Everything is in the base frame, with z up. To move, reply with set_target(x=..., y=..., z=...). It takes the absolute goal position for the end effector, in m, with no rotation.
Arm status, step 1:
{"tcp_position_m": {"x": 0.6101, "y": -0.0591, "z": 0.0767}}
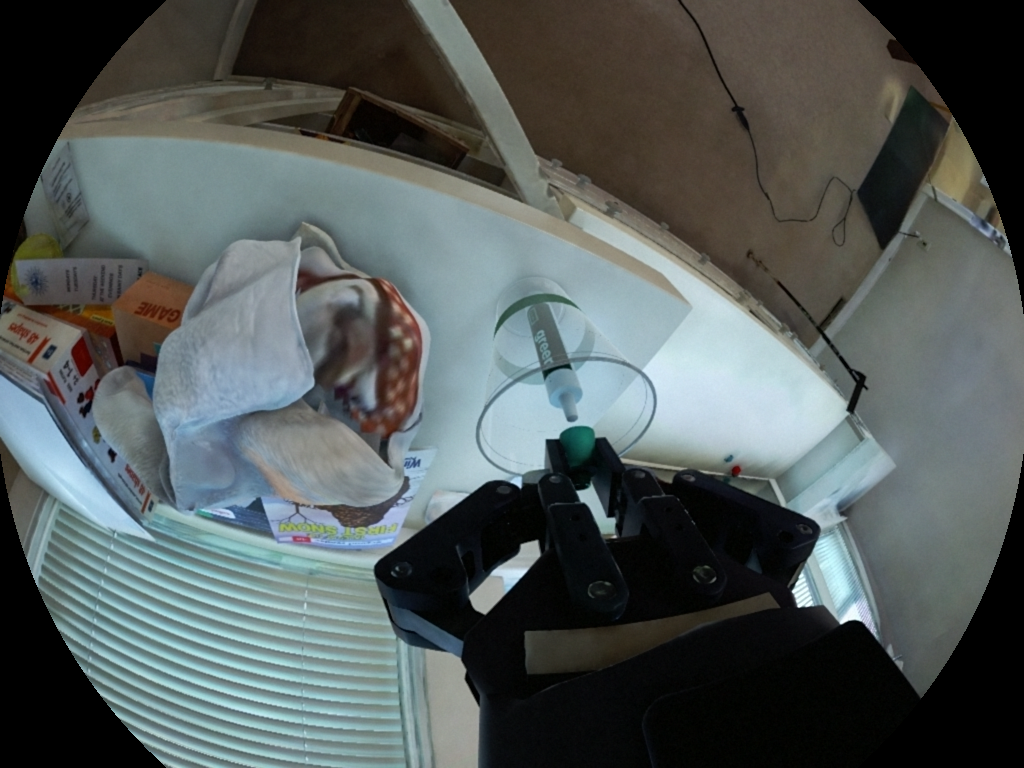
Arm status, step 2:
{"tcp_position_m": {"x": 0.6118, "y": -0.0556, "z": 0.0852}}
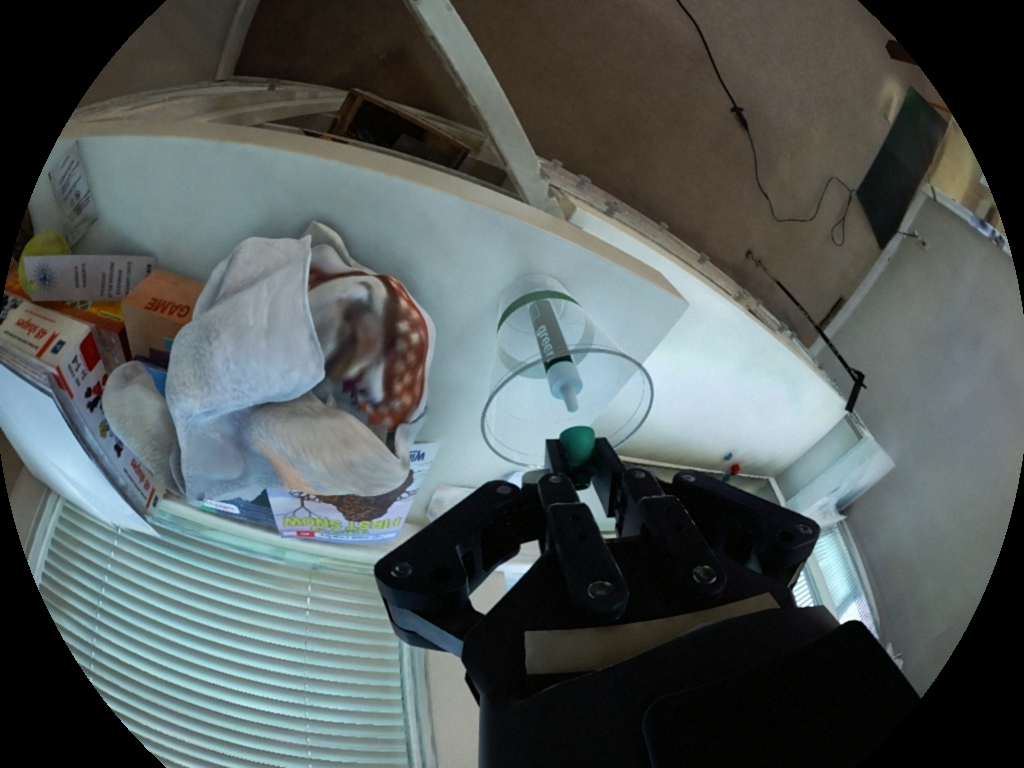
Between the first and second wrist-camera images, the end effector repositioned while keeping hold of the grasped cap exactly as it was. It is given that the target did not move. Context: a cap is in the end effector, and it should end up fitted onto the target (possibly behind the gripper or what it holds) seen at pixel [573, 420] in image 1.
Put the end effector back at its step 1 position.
set_target(x=0.6101, y=-0.0591, z=0.0767)
